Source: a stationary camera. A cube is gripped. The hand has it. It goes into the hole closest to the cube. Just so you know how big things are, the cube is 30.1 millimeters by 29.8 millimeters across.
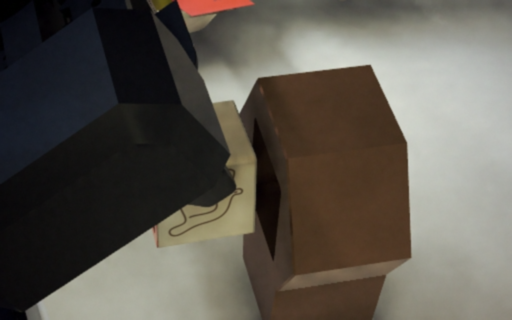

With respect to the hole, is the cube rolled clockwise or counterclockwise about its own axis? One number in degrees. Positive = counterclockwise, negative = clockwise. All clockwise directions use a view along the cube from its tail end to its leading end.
+6

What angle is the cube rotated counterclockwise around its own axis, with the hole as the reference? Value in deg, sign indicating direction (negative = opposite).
+6

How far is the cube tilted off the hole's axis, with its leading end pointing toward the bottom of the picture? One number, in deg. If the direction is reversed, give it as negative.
-1

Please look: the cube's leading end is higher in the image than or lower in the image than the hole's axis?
higher

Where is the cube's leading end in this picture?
(244, 165)

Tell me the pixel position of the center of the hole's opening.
(264, 189)

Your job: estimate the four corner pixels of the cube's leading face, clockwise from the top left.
(233, 98), (257, 157), (255, 234), (232, 173)

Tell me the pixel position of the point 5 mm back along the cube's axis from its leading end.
(228, 168)

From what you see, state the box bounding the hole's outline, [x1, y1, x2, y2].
[248, 115, 281, 263]

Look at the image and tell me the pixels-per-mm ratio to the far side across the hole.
0.7

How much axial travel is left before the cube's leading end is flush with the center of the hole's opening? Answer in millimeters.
5.7 mm

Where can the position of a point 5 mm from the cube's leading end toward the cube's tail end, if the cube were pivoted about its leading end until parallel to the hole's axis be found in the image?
(228, 168)

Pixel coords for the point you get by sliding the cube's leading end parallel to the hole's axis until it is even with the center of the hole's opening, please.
(262, 163)
